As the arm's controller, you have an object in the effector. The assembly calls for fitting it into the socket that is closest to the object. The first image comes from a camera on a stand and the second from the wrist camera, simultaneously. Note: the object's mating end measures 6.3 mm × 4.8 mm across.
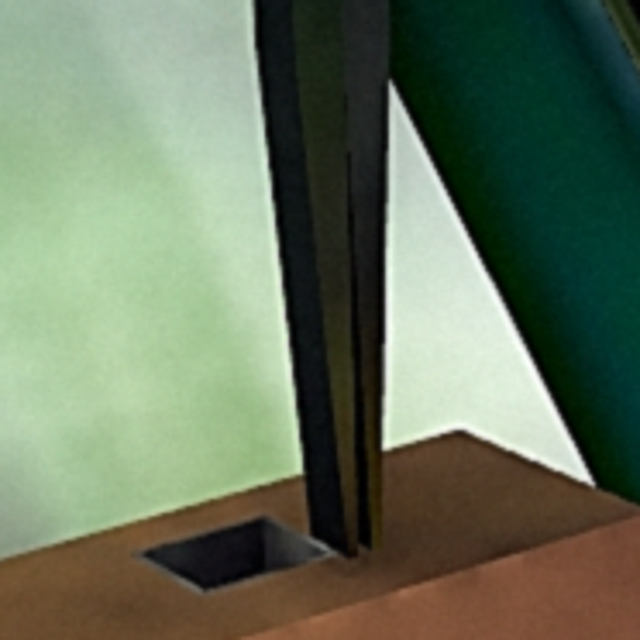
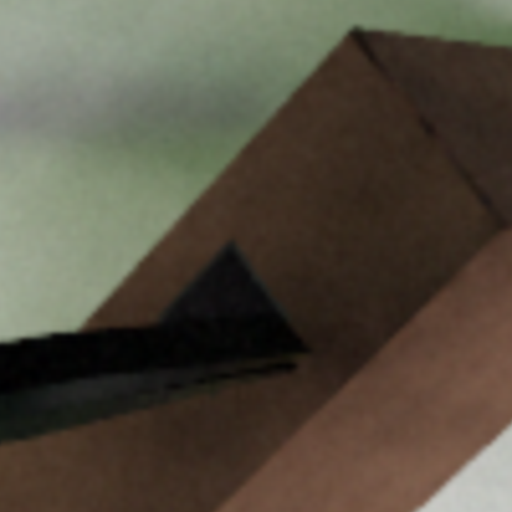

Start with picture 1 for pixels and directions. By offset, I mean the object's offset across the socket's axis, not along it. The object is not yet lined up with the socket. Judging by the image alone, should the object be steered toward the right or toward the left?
Toward the left
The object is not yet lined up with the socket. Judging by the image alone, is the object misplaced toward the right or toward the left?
Toward the right
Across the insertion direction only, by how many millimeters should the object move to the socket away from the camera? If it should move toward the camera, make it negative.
+3 mm
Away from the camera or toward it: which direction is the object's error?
Toward the camera.
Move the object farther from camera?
Yes
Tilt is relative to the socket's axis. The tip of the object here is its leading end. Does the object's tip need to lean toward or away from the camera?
It needs to lean toward the camera.
